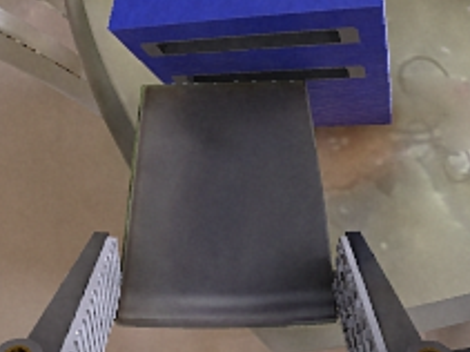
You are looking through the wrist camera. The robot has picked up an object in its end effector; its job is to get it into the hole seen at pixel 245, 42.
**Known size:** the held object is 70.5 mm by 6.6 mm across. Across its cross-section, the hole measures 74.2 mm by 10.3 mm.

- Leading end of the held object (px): (223, 85)
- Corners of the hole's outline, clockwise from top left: (154, 43), (338, 29), (341, 42), (164, 54)
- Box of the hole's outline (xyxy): [154, 29, 341, 54]
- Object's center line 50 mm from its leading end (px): (225, 185)
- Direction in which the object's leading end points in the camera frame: [0.04, -0.71, 0.70]
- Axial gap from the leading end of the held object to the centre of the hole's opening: 8 mm
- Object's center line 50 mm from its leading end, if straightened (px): (211, 200)
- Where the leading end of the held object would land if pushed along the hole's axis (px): (225, 68)
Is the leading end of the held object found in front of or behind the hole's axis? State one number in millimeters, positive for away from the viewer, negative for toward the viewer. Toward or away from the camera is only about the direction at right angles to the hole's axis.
+25
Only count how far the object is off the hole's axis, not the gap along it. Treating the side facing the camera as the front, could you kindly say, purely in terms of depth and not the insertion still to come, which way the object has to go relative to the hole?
Toward the front
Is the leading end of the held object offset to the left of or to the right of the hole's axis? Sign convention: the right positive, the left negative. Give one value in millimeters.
-7
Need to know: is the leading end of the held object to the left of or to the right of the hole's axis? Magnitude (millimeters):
Left, 7 mm
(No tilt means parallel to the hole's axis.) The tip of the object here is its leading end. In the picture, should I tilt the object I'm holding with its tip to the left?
No
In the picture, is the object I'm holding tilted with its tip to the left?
Yes
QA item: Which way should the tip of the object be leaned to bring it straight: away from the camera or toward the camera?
The tip should be leaned 20° toward the camera.
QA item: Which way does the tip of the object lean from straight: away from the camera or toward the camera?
The tip leans 20° away from the camera.
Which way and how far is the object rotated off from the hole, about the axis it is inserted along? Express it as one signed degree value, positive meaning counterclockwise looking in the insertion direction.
-16°
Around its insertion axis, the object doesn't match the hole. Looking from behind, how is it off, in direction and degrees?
Clockwise by 16°
